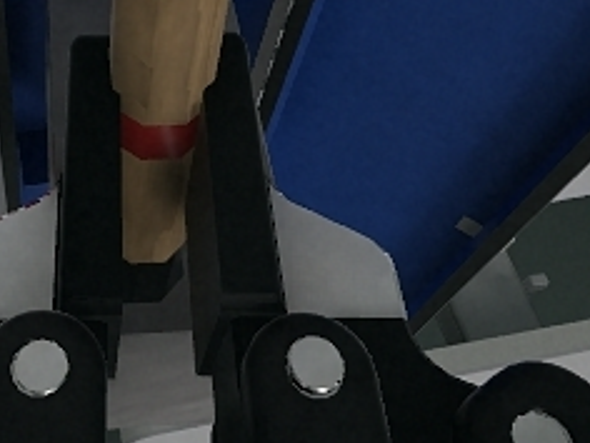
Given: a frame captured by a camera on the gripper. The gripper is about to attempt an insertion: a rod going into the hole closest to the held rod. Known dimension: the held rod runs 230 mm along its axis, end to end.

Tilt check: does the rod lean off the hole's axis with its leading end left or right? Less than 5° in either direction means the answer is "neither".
neither

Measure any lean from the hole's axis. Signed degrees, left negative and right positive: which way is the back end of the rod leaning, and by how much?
-3.1°

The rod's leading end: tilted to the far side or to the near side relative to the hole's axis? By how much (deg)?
8.0° to the near side

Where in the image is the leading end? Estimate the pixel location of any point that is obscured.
(143, 231)

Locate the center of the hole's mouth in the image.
(136, 259)

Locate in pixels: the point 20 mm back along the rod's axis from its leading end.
(153, 140)

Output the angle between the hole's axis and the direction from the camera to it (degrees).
26.3

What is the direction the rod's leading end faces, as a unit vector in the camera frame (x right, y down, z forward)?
[-0.04, 0.70, 0.71]

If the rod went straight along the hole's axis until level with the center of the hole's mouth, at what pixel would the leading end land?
(137, 260)

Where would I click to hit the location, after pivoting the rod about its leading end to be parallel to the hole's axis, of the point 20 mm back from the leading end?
(158, 158)
